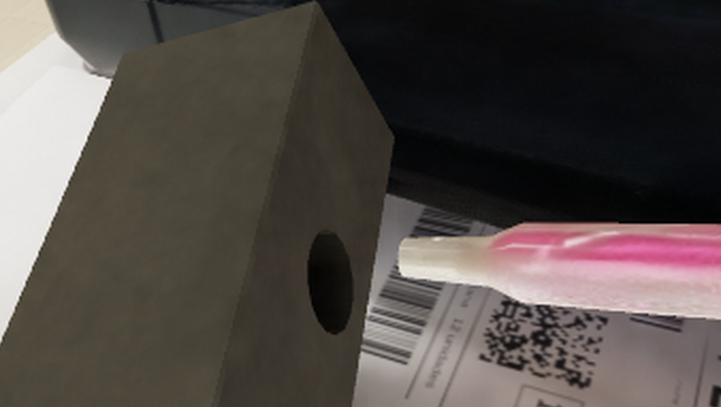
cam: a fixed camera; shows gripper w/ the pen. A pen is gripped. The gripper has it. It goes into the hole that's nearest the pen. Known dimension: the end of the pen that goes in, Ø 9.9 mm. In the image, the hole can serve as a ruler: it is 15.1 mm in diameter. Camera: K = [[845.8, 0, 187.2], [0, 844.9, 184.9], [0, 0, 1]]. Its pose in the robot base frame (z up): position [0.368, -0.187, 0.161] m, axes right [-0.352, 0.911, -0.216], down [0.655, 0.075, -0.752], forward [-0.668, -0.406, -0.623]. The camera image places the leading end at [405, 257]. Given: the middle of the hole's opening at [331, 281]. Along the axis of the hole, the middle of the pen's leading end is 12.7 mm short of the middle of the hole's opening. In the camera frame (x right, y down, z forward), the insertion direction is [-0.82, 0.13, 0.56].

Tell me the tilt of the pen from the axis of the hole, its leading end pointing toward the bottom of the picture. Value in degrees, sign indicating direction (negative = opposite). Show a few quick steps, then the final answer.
Leading end at [405, 257]
30 mm back along its center line: [658, 268]
If it were straight, that would be at [657, 236]
The difference has a component of 32.2 px toward the bottom of the picture
At about 8.84 px/mm, that's 32.2 / 8.84 = 3.6 mm
Its tail end leans asin(3.6 / 30) = 7° that way, so its leading end points toward the top of the picture
So: -7
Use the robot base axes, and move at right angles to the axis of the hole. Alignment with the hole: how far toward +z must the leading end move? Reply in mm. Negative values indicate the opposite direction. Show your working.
Move toward the bottom of the picture ≈ 2.6 mm, along [0.70, 0.19, -0.69]
Move further from the camera ≈ 3.2 mm, along [-0.71, 0.19, -0.67]
z: 2.6 × -0.69 + 3.2 × -0.67 = -3.9 mm
So: -3.9
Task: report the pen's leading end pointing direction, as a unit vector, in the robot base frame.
[-0.12, -0.97, -0.21]
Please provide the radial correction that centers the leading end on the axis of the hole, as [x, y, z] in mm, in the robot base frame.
[-0.5, 1.1, -3.9]
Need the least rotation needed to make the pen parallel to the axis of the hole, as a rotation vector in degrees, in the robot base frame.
[3, -2, 6]
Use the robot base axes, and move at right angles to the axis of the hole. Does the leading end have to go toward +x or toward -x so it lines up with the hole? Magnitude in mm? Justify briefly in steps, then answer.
Move toward the bottom of the picture ≈ 2.6 mm, along [0.70, 0.19, -0.69]
Move further from the camera ≈ 3.2 mm, along [-0.71, 0.19, -0.67]
x: 2.6 × 0.7 + 3.2 × -0.71 = -0.5 mm
So: 0.5 mm -x
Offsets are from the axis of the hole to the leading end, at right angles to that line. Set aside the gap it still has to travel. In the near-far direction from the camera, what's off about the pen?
It's too near the camera.
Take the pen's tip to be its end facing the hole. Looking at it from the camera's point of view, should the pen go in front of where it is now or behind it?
behind
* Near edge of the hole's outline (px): [307, 283]
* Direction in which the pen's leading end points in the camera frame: [-0.80, 0.01, 0.60]
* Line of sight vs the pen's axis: 68 degrees
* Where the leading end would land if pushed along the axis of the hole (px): [320, 264]
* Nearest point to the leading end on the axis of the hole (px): [416, 275]
